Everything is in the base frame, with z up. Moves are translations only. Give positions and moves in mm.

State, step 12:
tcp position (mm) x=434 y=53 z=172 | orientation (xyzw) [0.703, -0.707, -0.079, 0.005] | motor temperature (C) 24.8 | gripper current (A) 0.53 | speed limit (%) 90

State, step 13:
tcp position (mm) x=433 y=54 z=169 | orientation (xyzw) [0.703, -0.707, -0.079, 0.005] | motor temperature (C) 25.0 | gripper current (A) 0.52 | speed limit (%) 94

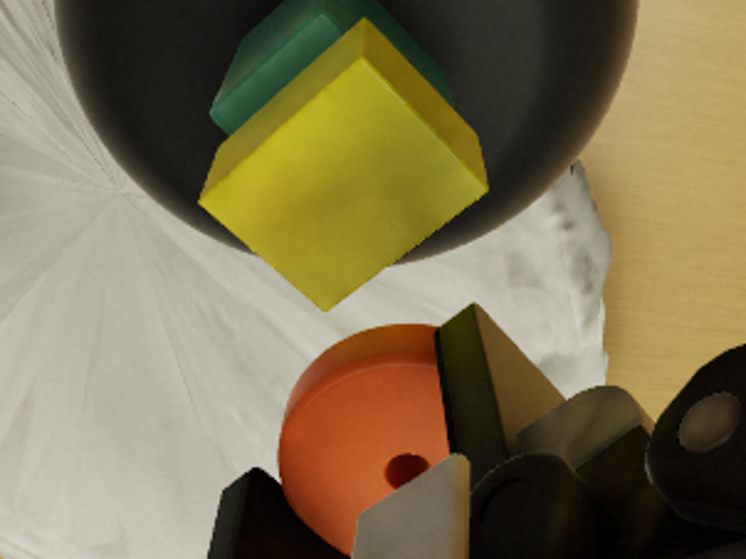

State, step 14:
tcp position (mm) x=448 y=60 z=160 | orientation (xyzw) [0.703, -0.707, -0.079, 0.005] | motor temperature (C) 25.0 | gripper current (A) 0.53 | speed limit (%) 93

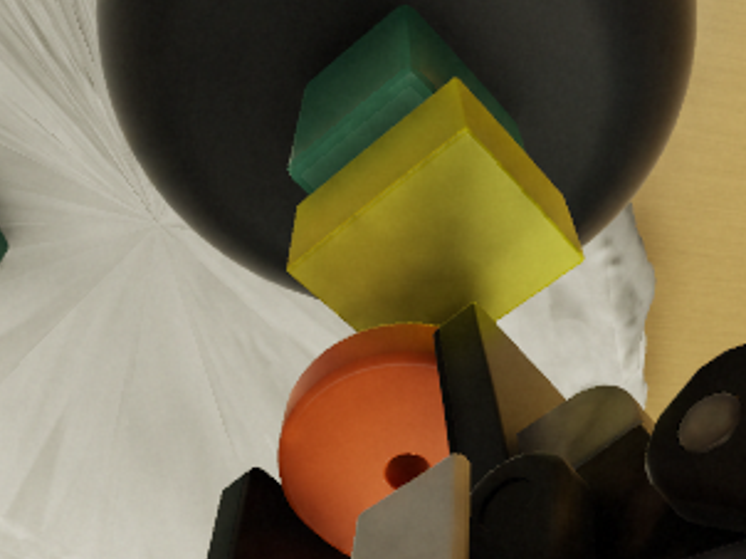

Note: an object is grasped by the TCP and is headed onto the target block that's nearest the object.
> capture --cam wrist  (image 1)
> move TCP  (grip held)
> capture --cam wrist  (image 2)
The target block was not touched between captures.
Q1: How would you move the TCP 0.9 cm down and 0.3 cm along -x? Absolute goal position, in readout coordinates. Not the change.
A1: x=445 y=60 z=151

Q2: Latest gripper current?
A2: 0.53 A
